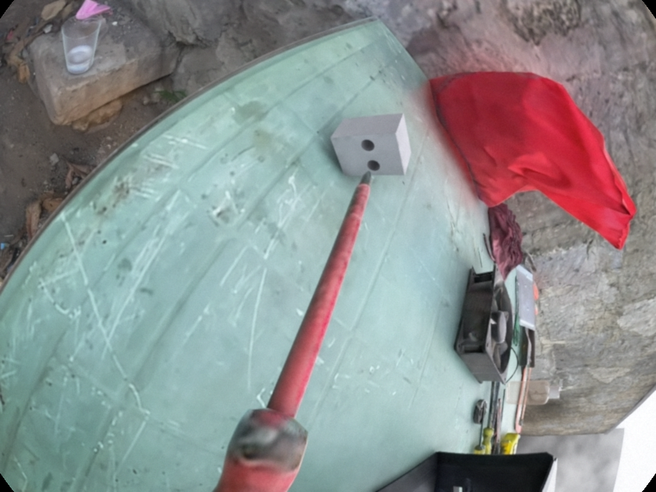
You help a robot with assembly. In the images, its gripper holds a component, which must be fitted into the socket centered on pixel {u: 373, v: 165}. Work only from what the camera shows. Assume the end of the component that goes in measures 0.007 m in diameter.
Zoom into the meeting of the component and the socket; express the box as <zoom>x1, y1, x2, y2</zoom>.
<zoom>320, 120, 420, 220</zoom>
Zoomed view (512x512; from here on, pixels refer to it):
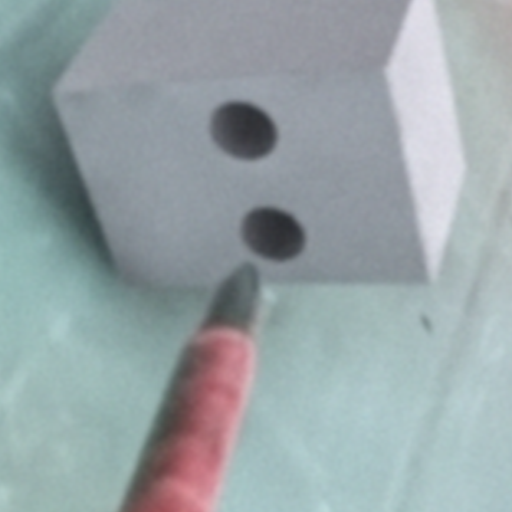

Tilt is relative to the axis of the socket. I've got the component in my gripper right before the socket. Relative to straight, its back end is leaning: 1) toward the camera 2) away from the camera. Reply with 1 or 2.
1

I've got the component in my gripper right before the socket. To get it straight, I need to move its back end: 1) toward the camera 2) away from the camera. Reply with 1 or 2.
2

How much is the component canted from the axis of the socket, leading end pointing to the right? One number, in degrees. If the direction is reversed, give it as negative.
-2

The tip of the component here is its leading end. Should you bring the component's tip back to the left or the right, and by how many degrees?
The right, 2°

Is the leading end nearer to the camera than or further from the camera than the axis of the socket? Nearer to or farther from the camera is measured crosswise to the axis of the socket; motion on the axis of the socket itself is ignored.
Nearer

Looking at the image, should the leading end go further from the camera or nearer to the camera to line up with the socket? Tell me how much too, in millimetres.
8.1 mm further

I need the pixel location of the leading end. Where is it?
[246, 272]

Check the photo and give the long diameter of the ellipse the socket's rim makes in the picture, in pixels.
68

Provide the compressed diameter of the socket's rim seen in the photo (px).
51

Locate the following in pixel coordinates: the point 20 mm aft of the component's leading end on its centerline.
[219, 350]

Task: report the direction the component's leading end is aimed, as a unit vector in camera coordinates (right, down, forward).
[0.27, -0.65, 0.72]

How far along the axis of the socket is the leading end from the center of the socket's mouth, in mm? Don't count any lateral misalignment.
18.6 mm

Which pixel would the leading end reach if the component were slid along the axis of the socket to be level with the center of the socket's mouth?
[283, 188]
